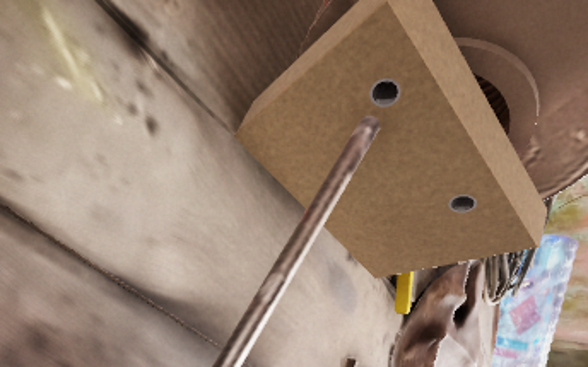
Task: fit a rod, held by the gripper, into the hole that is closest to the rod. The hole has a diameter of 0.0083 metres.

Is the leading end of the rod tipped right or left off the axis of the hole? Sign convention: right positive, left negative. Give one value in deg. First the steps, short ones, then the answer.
Leading end at (369, 125)
50 mm back along its center line: (296, 248)
If it were straight, that would be at (317, 250)
The difference has a component of 20.9 px left
At about 3.5 px/mm, that's 20.9 / 3.5 = 6.0 mm
Its rear end leans asin(6.0 / 50) = 7° that way, so its leading end points right
Answer: +7
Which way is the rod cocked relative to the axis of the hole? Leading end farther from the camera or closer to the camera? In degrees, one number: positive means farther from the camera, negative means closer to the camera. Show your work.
Leading end at (369, 125)
50 mm back along its center line: (296, 248)
If it were straight, that would be at (317, 250)
The difference has a component of 5.6 px farther from the camera
At about 2.02 px/mm, that's 5.6 / 2.02 = 2.8 mm
Its rear end leans asin(2.8 / 50) = 3° that way, so its leading end points closer to the camera
Answer: -3
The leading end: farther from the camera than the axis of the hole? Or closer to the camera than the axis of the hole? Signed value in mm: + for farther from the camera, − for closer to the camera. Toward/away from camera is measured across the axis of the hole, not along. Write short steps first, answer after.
Leading end at (369, 125), hole at (384, 93)
Gap along the axis ≈ 20.0 mm
Pushed straight in, it lands at (387, 82)
Its miss has a component of 11.2 px closer to the camera
Scale that way ≈ 3.07 px/mm
Offset = 11.2 / 3.07 = 3.6 mm
Answer: -3.6
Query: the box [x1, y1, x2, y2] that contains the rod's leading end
[359, 115, 380, 134]
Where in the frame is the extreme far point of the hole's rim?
(380, 104)
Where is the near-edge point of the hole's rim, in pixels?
(389, 81)
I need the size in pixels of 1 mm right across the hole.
3.0
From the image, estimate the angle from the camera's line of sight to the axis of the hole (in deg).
36
